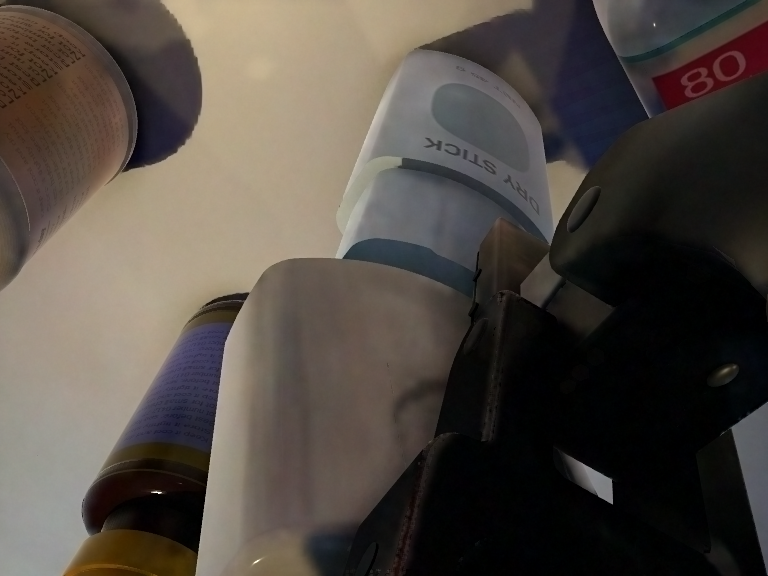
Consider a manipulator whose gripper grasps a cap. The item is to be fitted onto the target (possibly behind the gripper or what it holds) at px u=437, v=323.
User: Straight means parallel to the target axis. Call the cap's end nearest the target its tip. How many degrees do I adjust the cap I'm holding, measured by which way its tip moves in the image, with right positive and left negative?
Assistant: 13.5°
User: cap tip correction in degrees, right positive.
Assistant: 13.5
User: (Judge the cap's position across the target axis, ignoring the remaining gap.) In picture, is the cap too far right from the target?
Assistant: No
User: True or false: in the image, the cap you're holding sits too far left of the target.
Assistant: True
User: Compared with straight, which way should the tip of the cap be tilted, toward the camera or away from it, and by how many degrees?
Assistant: Toward the camera, 3.9°
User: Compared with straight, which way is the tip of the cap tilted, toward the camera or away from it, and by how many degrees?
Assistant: Away from the camera, 3.9°
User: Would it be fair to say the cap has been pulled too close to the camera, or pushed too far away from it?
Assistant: pulled
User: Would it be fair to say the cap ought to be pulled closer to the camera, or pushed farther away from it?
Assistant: pushed
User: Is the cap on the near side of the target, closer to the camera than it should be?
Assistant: Yes
